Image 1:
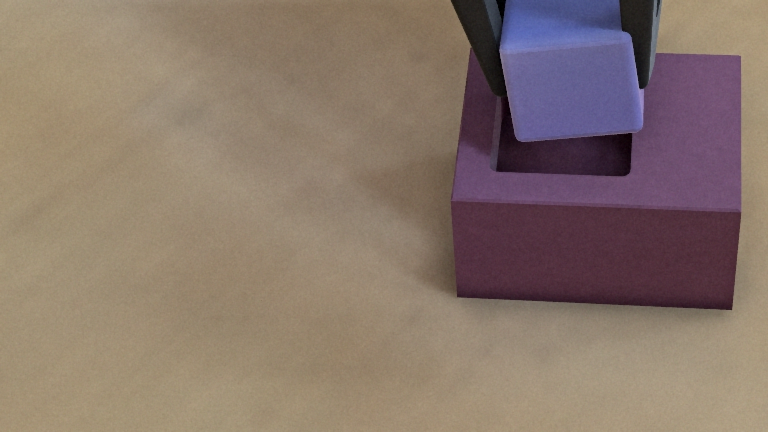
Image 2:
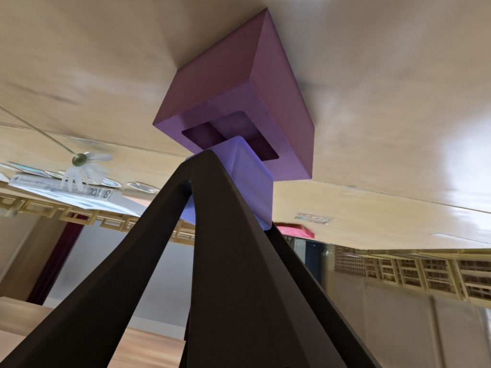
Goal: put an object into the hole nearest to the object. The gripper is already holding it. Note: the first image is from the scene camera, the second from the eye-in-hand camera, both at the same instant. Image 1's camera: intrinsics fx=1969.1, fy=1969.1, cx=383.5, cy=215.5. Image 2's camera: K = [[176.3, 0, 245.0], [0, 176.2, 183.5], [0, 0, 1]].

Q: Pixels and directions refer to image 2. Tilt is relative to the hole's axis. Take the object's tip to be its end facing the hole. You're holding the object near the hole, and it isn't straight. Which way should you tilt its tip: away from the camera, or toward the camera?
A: toward
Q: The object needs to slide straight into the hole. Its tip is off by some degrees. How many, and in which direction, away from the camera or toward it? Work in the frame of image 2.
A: 13 degrees, away from the camera.
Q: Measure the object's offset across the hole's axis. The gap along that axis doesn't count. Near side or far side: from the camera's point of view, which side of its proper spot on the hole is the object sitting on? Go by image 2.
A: Far side
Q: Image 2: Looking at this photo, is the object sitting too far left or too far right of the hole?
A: It's sitting too far right.
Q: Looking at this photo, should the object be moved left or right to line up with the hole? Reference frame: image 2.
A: It should be moved left.
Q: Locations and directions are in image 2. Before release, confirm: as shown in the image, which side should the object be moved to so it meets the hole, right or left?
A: Left
